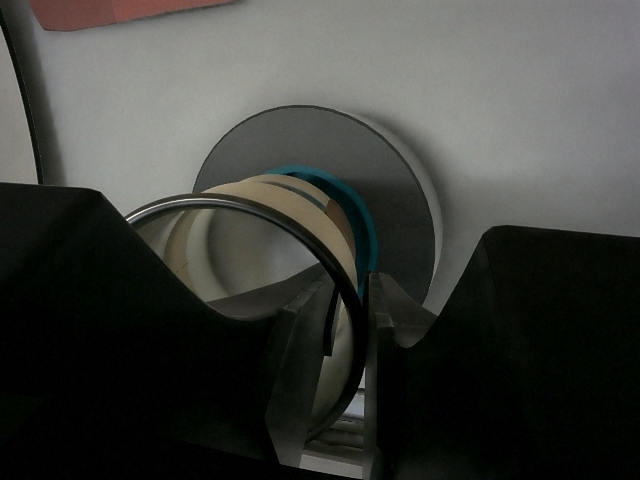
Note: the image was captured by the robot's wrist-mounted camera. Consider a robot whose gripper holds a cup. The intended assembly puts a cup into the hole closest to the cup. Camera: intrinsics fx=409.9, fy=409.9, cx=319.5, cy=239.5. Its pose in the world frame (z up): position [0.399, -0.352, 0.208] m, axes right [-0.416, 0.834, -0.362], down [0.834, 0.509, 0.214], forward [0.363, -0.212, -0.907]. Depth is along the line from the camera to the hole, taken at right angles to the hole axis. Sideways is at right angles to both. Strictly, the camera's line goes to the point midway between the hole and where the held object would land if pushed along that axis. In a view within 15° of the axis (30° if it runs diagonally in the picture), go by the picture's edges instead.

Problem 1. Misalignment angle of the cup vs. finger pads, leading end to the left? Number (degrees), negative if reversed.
3
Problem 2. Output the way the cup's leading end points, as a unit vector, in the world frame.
[0.06, -0.26, -0.96]
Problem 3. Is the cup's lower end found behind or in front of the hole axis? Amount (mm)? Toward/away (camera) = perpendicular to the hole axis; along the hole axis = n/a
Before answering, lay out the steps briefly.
Leading end at (278, 247), hole at (297, 244)
Gap along the axis ≈ 13.0 mm
Pushed straight in, it lands at (290, 241)
Its miss has a component of 4.6 px away from the viewer
Scale that way ≈ 1.84 px/mm
Offset = 4.6 / 1.84 = 2.5 mm
Answer: behind, 2.5 mm
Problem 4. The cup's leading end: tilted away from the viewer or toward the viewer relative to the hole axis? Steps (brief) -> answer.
Leading end at (278, 247)
30 mm back along its center line: (262, 271)
If it were straight, that would be at (242, 265)
The difference has a component of 12.5 px toward the viewer
At about 2.17 px/mm, that's 12.5 / 2.17 = 5.8 mm
Its back end leans asin(5.8 / 30) = 11° that way, so its leading end points away from the viewer
Answer: away
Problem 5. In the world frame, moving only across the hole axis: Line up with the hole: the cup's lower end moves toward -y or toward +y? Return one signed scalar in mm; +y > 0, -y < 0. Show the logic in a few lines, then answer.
Move toward the bottom of the picture ≈ 2.9 mm, along [0.55, 0.83, 0.00]
Move away from the viewer ≈ -2.5 mm, along [0.83, -0.55, 0.00]
y: 2.9 × 0.83 + -2.5 × -0.55 = 3.8 mm
Answer: 3.8
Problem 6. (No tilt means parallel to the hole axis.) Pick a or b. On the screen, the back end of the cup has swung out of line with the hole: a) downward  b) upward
a
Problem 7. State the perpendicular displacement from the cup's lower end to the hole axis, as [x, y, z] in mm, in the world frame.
[-0.5, 3.8, 0.0]
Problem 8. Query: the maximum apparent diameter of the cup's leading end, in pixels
143 px
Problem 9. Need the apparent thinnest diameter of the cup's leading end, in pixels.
133 px
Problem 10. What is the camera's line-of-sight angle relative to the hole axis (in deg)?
28°
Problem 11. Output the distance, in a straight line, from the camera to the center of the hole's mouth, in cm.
19.6 cm
